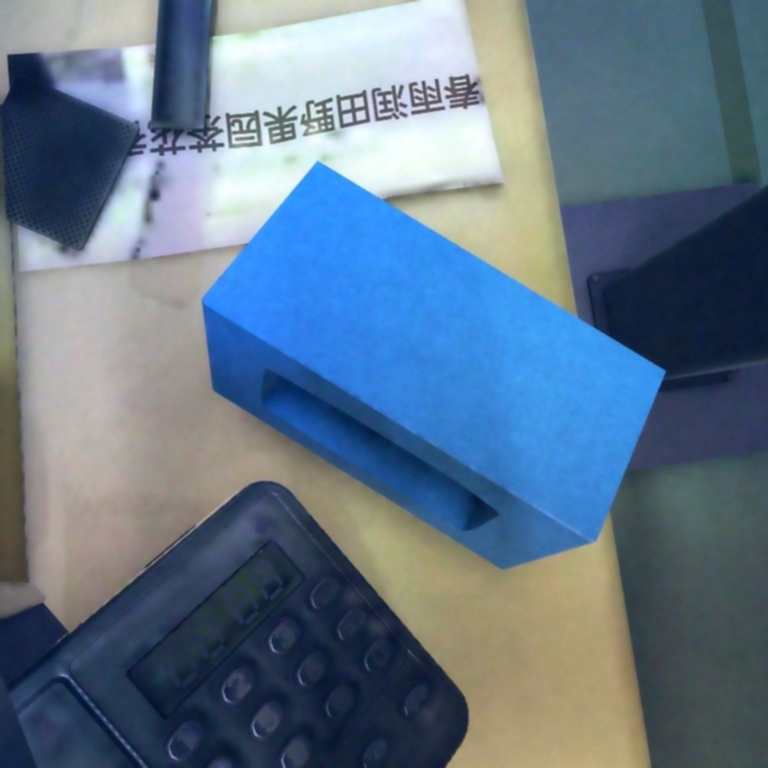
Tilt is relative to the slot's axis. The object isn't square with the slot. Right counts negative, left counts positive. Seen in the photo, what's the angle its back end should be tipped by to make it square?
-13.4°
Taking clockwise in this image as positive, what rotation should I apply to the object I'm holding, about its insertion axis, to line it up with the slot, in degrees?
-10.5°
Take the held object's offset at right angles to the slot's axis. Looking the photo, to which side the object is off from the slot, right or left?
Right
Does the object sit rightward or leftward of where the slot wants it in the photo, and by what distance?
Rightward, 13.9 mm
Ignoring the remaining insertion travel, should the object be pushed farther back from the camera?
Yes.
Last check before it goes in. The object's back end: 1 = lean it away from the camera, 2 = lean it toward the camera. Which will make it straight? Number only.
1
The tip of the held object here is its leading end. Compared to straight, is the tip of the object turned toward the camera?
No
